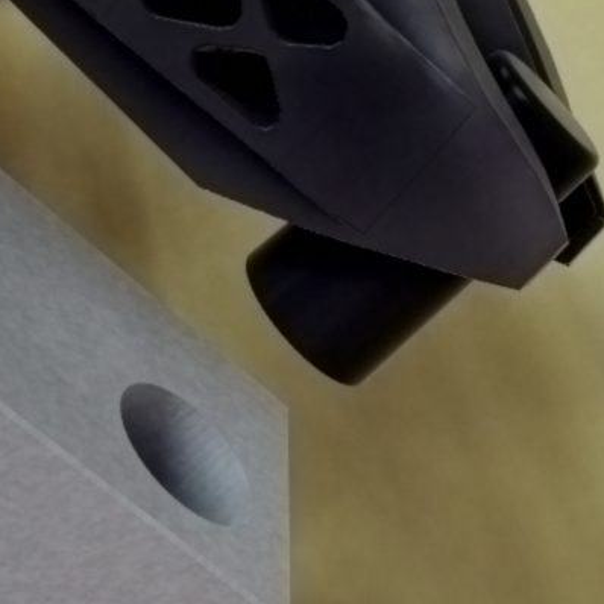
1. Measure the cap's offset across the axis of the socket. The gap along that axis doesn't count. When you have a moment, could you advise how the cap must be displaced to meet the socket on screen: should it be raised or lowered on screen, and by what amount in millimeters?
Lowered, 1.9 mm
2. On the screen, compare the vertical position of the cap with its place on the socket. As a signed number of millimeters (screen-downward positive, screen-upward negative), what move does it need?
+1.9 mm
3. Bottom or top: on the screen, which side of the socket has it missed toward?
top
